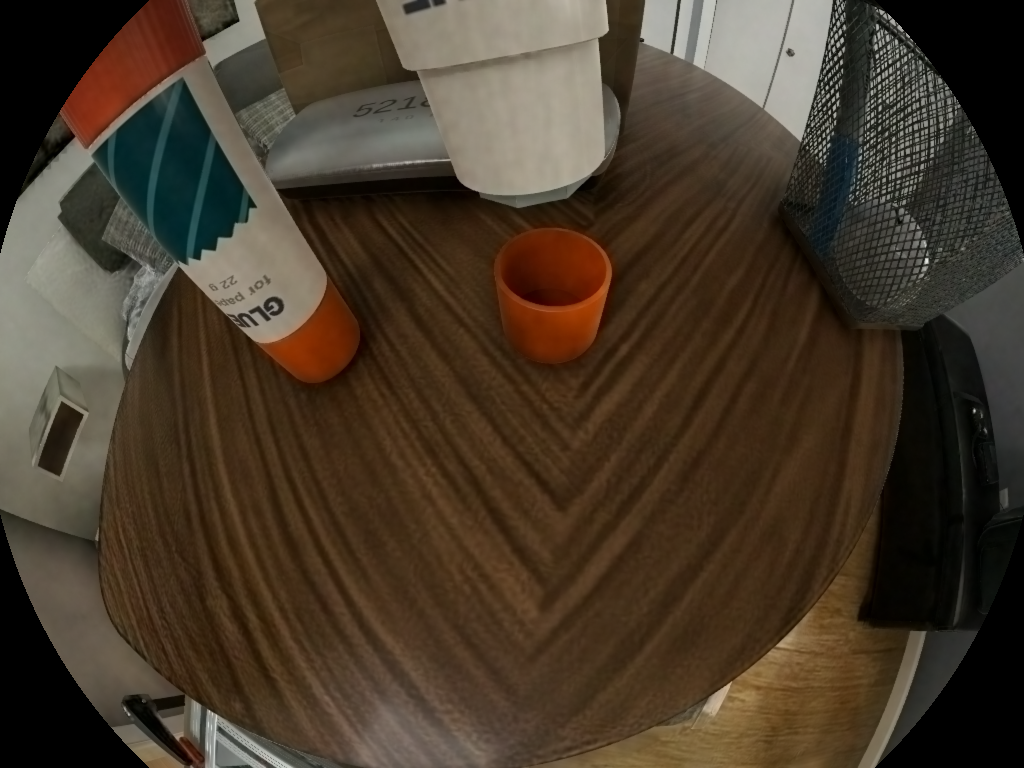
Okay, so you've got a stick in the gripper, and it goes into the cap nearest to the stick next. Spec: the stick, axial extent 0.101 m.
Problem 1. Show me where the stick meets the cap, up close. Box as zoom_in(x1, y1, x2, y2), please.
zoom_in(310, 0, 810, 500)
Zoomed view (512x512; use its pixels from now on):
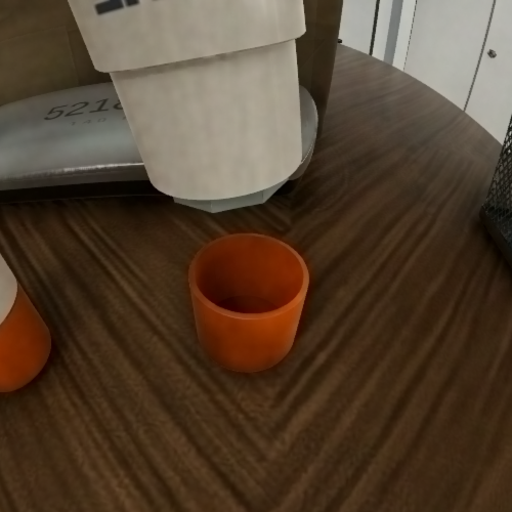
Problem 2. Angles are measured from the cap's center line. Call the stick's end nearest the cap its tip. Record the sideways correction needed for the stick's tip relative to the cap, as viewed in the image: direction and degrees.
Left, 7.6°
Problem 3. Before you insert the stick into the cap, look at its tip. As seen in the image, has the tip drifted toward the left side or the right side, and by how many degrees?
The right side, 7.6 degrees
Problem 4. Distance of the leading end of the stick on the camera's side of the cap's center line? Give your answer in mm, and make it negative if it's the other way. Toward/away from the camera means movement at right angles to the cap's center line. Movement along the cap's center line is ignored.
5
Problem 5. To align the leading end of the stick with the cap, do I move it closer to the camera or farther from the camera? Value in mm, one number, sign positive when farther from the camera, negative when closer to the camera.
5
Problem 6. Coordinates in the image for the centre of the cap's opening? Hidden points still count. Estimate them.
(249, 270)
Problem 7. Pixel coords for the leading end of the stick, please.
(227, 177)
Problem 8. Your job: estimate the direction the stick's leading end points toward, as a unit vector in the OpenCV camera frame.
[0.19, 0.42, 0.89]
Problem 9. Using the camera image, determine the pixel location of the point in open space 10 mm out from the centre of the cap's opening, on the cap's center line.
(250, 236)
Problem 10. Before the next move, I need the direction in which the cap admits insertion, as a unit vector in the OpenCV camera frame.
[0.06, 0.43, 0.90]
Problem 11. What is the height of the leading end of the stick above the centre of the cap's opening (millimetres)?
27
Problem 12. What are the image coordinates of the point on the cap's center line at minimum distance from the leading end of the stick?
(252, 163)
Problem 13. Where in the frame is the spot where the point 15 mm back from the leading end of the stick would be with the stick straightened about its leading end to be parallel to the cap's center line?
(225, 90)
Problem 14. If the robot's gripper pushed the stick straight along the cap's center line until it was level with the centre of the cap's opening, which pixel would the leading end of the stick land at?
(229, 286)
